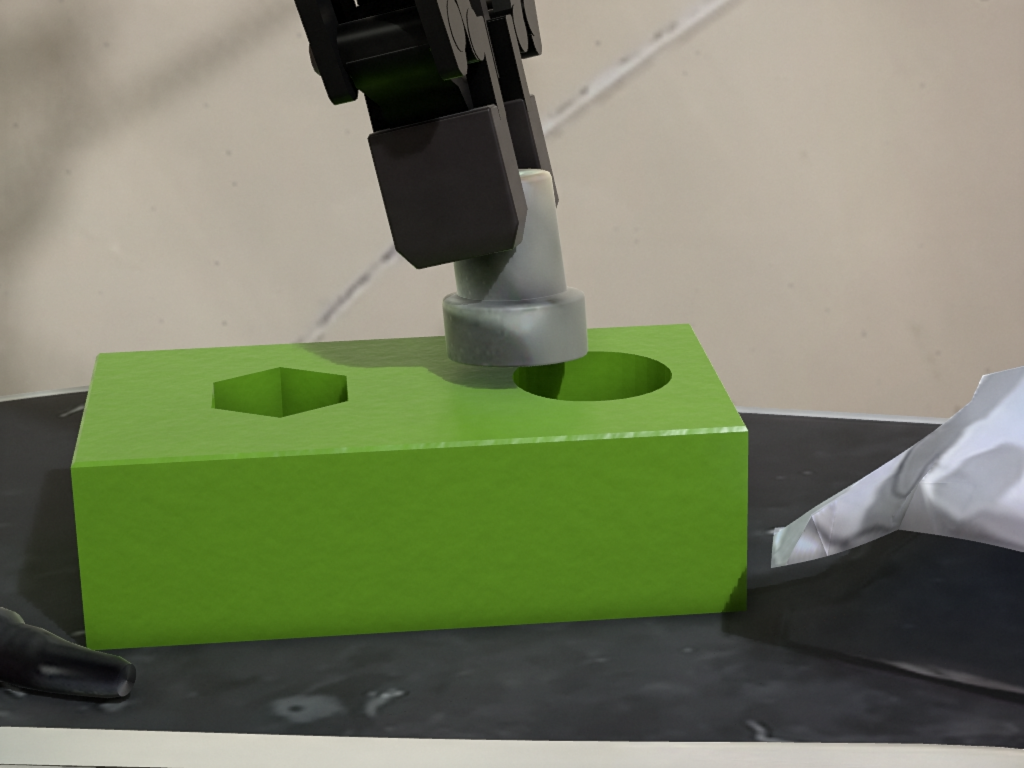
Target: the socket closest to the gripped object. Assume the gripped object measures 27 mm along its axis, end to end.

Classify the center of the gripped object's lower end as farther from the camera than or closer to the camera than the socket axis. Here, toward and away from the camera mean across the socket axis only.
farther

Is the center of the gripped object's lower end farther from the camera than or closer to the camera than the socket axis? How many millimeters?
farther, 1.2 mm

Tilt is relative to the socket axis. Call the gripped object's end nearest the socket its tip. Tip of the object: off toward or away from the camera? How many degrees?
Toward, 8°

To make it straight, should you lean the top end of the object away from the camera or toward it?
toward
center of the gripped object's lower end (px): (517, 355)
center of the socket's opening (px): (592, 375)
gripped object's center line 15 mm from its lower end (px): (513, 252)
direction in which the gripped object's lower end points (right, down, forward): [0.04, 0.98, 0.18]
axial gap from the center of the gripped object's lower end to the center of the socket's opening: 2.8 mm
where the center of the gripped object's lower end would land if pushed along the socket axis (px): (517, 373)
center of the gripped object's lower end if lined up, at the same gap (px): (591, 356)
